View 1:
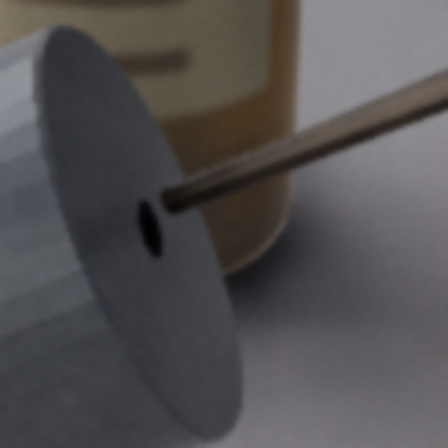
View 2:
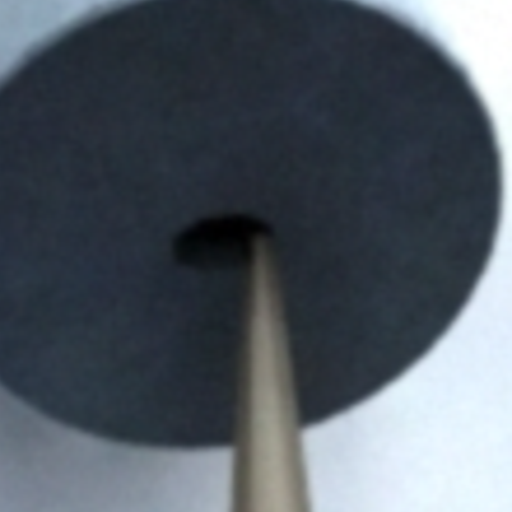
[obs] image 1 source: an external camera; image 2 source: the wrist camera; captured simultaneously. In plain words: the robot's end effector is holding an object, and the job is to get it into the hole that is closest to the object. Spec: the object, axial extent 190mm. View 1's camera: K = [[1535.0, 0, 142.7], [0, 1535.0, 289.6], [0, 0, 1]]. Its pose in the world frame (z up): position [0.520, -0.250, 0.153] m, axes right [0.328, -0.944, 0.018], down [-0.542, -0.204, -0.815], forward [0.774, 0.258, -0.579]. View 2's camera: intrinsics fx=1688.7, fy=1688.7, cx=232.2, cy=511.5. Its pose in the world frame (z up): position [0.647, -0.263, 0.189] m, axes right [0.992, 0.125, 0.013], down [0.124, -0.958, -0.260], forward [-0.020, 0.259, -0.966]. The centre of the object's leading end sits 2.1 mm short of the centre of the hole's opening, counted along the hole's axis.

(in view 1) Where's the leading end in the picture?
(167, 202)

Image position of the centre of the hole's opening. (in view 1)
(150, 228)

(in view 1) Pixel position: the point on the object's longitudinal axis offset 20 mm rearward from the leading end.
(346, 130)

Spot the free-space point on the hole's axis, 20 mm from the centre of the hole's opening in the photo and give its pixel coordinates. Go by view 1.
(336, 152)

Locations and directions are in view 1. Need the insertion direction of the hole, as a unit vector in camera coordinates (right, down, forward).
[-0.89, 0.35, 0.29]

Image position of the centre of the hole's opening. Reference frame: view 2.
(223, 243)

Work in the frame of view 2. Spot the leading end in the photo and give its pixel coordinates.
(260, 249)

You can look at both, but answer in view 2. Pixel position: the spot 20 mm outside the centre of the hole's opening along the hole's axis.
(268, 421)

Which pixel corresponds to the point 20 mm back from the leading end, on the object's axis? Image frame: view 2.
(267, 419)

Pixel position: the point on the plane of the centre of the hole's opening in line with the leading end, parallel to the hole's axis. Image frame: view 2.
(256, 232)

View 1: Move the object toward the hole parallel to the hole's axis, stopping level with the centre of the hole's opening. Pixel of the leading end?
(148, 210)

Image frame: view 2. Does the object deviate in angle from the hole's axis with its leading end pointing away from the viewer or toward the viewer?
Away

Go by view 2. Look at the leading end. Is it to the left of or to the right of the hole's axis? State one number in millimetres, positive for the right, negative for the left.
2.6

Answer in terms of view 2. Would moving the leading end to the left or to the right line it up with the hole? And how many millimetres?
Left, 2.6 mm

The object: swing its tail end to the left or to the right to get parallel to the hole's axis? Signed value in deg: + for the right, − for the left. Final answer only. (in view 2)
7

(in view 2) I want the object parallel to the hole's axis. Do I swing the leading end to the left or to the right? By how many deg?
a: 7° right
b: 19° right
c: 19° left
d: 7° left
d

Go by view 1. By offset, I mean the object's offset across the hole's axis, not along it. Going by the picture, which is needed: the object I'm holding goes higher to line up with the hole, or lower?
lower
